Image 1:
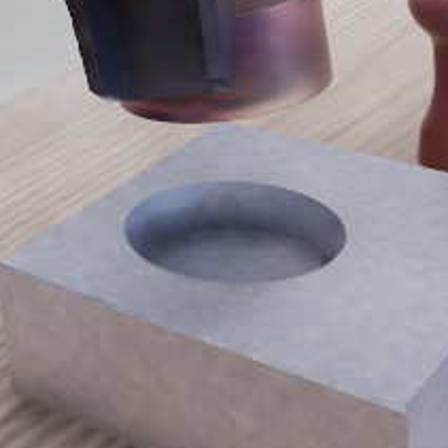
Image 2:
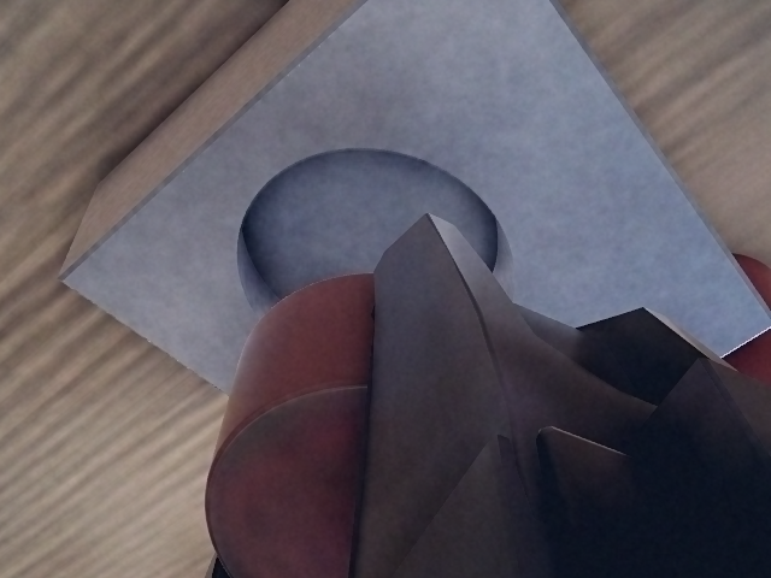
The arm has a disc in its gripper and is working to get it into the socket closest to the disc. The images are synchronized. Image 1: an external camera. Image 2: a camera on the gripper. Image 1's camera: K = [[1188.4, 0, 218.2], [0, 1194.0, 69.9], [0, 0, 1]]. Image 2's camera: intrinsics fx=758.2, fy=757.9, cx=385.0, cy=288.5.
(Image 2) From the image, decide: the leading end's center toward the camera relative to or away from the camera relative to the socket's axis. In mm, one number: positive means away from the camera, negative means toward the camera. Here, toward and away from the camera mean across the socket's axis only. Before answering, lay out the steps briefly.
Image 2: leading end at [405, 418], socket at [380, 279]
Image 1: leading end at [224, 88], socket at [233, 228]
Let g be the gap along the axis, d the offset away from image 2's camera, and s the offset to the right in image 2
s ≈ 0.0 mm
In image 2 it looks 15.7 mm out along the axis: 0.57 g + 0.82 d = 15.7
In image 1 it looks 24.3 mm out along the axis: 0.88 g - 0.45 d + 0.18 s = 24.3
Solving: g = 27.6 mm, d = 0.0 mm
=> 0.0
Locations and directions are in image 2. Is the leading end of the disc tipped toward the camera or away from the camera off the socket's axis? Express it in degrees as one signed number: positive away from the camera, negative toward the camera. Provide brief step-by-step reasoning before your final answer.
If it were straight, the disc would be seen about 46° from end-on
It's seen about 40° from end-on
Its tail end leans 46 - 40 = 6° toward the camera, so its leading end points away from the camera
=> 6
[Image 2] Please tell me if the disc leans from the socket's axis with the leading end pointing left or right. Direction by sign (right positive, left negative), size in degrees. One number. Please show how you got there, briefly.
Leading end at [405, 418]
10 mm back along its center line: [409, 483]
If it were straight, that would be at [418, 489]
The difference has a component of 7.0 px left
At about 9.95 px/mm, that's 7.0 / 9.95 = 0.7 mm
Its tail end leans asin(0.7 / 10) = 4° that way, so its leading end points right
=> 4
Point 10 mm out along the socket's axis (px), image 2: [388, 322]
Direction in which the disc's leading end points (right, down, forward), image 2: [-0.02, -0.51, 0.86]
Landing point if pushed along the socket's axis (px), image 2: [380, 278]
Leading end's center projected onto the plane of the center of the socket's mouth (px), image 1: [232, 227]
